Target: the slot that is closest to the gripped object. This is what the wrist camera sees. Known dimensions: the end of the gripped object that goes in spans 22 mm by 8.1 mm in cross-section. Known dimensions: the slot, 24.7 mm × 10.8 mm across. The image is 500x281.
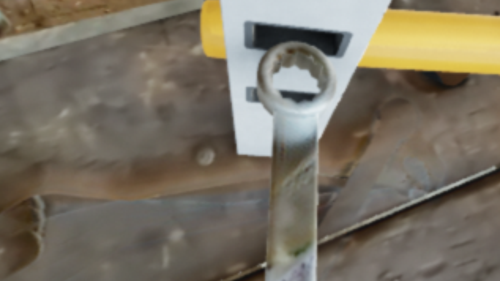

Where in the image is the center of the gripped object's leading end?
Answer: [296, 48]
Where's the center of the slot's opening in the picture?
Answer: [296, 40]
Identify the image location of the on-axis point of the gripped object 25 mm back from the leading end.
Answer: [292, 129]
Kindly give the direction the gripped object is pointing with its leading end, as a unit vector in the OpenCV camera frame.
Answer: [0.05, -0.96, 0.28]
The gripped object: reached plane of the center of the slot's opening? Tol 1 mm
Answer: yes
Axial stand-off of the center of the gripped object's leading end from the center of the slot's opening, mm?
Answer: 0.3 mm
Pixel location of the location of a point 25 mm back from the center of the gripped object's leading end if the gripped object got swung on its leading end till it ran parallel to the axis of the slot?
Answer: [293, 130]
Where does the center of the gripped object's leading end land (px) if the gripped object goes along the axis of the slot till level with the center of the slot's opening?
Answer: [296, 48]
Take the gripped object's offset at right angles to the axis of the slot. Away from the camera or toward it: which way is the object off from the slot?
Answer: away
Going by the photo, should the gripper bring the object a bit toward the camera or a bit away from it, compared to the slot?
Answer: A bit toward the camera, 3.5 mm.
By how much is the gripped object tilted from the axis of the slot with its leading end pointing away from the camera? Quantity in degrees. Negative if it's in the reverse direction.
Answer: 1.1
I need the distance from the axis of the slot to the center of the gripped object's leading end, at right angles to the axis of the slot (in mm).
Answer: 3.5
